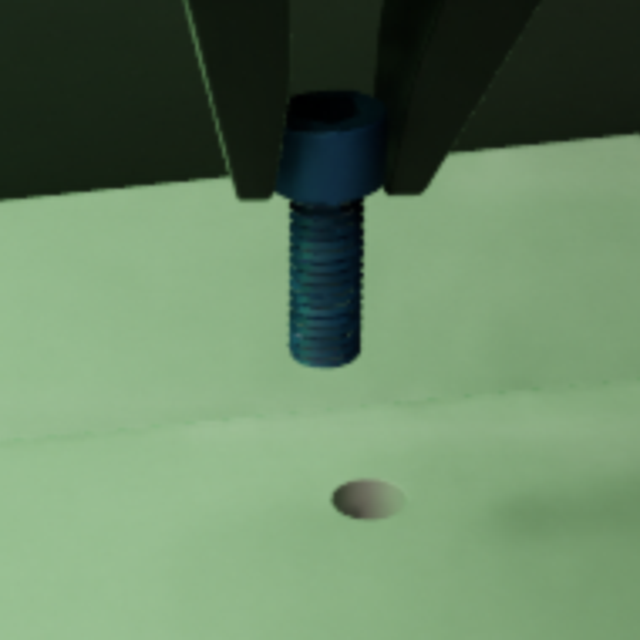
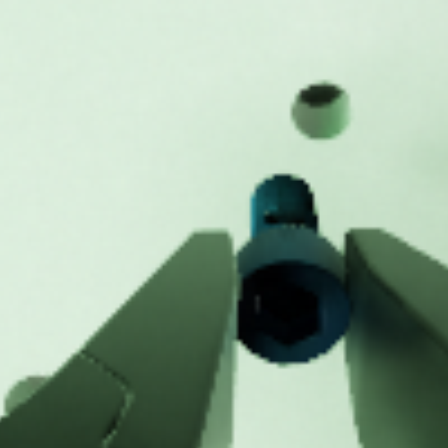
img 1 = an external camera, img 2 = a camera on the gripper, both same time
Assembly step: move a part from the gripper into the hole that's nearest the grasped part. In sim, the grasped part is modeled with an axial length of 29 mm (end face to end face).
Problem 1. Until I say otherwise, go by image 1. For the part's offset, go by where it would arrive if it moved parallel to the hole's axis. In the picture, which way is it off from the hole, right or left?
left
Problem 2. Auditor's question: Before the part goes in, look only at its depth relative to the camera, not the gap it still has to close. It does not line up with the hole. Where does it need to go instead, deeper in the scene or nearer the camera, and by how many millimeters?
Deeper in the scene, 4.4 mm
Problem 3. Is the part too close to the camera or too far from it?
Too close
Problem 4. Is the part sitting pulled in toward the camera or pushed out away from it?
Pulled in toward the camera, 4.4 mm.
